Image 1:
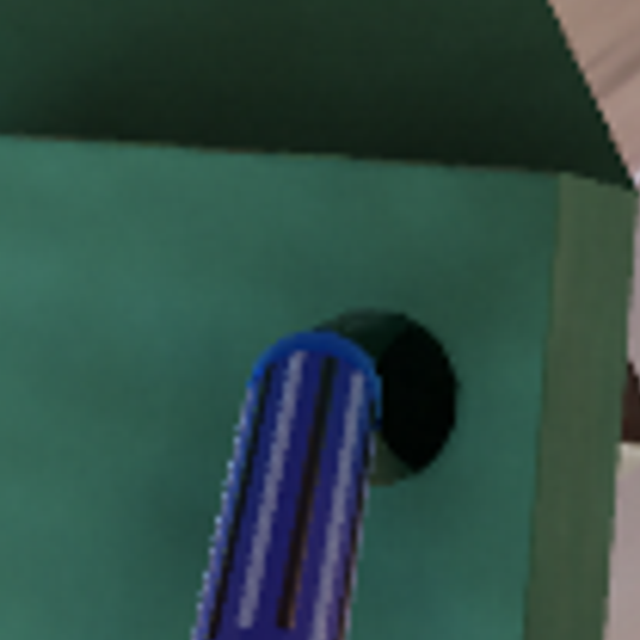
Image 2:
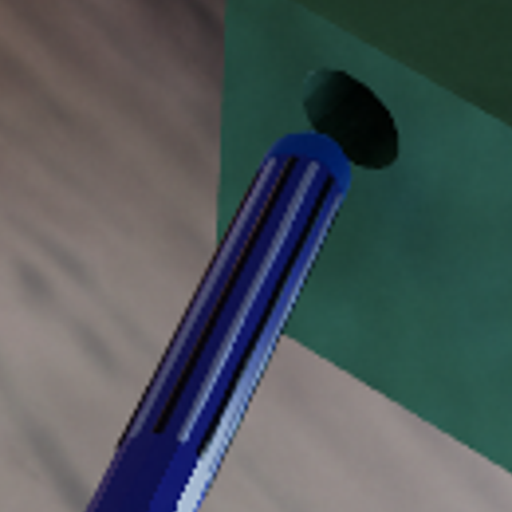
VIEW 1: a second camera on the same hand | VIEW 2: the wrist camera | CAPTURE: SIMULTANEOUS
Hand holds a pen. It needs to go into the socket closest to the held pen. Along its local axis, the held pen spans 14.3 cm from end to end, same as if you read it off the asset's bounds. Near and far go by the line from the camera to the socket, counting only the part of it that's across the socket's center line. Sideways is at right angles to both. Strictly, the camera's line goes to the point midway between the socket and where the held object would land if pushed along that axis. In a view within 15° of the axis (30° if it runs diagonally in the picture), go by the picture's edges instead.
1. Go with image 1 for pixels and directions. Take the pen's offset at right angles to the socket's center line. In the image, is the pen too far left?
Yes

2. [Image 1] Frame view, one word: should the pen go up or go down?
down

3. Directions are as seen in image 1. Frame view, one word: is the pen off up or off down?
up

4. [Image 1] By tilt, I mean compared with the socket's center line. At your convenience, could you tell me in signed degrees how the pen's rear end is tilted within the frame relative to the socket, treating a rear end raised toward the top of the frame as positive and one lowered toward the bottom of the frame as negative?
-22°

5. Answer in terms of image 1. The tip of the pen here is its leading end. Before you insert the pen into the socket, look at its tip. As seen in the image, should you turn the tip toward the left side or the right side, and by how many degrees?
The right side, 9 degrees

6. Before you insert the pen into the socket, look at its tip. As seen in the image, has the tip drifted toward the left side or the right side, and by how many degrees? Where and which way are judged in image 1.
The left side, 9 degrees
